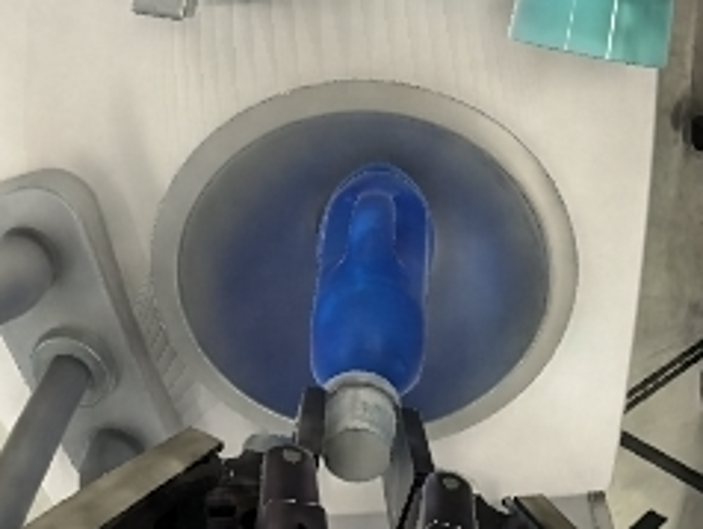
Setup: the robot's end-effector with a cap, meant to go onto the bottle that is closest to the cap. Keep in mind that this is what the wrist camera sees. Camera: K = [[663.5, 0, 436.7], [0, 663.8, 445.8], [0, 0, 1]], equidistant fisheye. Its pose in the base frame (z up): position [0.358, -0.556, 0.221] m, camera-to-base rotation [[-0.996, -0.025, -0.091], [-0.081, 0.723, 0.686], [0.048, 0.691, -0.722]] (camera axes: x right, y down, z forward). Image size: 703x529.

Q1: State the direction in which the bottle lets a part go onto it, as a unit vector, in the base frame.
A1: [0.00, 0.00, -1.00]
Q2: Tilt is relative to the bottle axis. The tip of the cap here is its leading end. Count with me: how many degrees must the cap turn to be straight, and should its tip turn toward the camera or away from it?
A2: 7.4 degrees, toward the camera.
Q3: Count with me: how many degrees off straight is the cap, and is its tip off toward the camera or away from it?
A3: 7.4 degrees, away from the camera.
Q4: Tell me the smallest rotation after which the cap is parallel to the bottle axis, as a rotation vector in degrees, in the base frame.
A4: [-7, 2, 0]
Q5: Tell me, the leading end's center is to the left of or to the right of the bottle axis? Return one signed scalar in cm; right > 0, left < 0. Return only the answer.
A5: -0.19
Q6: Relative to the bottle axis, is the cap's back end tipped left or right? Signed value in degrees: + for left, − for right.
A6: -1.3
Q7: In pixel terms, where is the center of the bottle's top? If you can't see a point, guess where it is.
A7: (366, 372)
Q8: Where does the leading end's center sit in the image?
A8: (358, 407)
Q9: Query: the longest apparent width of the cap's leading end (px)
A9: 85 px
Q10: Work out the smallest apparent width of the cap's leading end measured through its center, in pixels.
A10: 71 px
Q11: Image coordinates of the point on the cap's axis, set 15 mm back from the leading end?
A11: (357, 436)
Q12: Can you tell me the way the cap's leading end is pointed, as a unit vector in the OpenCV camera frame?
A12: [-0.09, -0.59, 0.80]
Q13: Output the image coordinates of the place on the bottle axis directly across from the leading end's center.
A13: (364, 407)
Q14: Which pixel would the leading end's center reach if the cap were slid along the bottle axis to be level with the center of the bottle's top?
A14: (360, 372)
